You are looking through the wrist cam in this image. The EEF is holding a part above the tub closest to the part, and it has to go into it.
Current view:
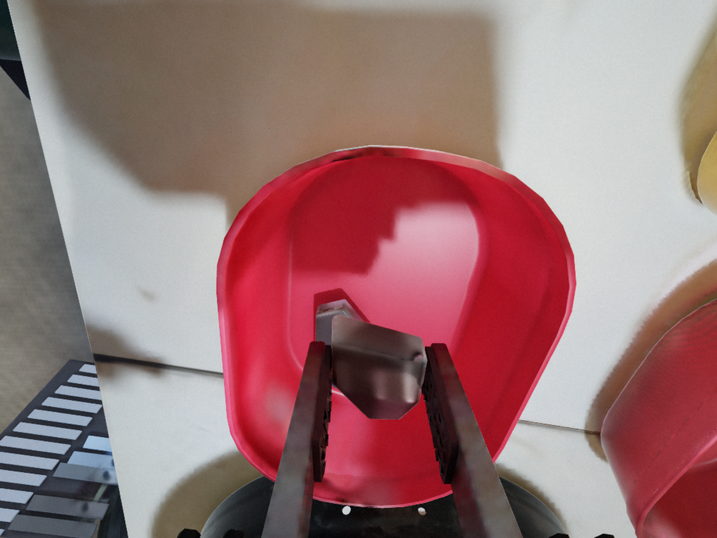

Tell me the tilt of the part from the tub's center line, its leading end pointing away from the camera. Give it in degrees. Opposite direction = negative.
-10
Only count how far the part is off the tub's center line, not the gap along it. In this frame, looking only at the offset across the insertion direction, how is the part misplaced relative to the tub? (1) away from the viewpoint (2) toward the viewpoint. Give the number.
2
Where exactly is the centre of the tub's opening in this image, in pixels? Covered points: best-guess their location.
(377, 381)
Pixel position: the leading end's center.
(376, 359)
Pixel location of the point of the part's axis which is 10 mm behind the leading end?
(377, 382)
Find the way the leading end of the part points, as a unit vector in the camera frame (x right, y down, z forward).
[0.02, -0.62, 0.78]
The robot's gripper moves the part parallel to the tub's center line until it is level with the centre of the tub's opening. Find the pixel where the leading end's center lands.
(376, 340)
